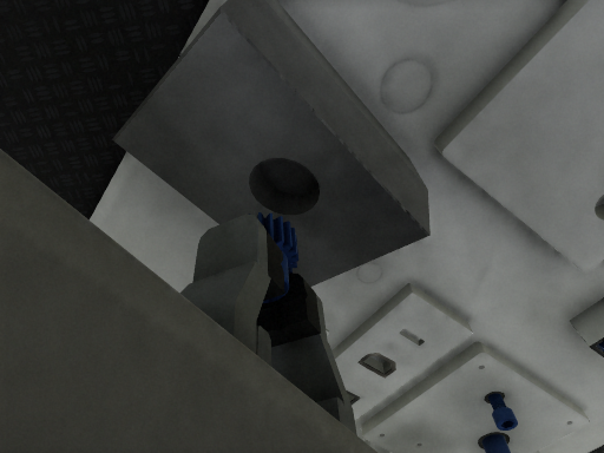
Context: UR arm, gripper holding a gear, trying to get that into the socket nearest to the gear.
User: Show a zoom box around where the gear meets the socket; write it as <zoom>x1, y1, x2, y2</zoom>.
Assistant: <zoom>190, 110, 360, 280</zoom>
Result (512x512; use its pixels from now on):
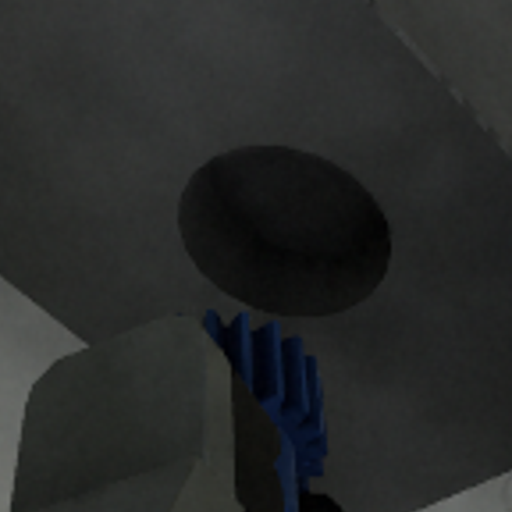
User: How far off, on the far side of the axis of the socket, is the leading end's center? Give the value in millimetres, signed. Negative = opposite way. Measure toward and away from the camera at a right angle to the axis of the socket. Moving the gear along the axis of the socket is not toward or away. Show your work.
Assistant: Leading end at [216, 384], socket at [283, 236]
Gap along the axis ≈ 18.6 mm
Pushed straight in, it lands at [257, 271]
Its miss has a component of 41.8 px to the far side
Scale that way ≈ 6.42 px/mm
Offset = 41.8 / 6.42 = 6.5 mm
Answer: 6.5
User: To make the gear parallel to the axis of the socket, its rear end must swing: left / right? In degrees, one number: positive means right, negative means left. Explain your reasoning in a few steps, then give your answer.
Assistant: Leading end at [216, 384]
10 mm back along its center line: [217, 457]
If it were straight, that would be at [191, 454]
The difference has a component of 25.8 px right
At about 9.95 px/mm, that's 25.8 / 9.95 = 2.6 mm
Its rear end leans asin(2.6 / 10) = 15° that way, so its leading end points left
Answer: -15
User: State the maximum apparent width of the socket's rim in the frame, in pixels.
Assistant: 218
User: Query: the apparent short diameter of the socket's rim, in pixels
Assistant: 163
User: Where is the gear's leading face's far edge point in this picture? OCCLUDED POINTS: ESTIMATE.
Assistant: [195, 449]
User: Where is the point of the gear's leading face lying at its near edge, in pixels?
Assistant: [241, 310]
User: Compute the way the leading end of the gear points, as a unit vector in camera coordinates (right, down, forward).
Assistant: [-0.08, -0.72, 0.69]
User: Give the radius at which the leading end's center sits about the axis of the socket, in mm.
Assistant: 6.7
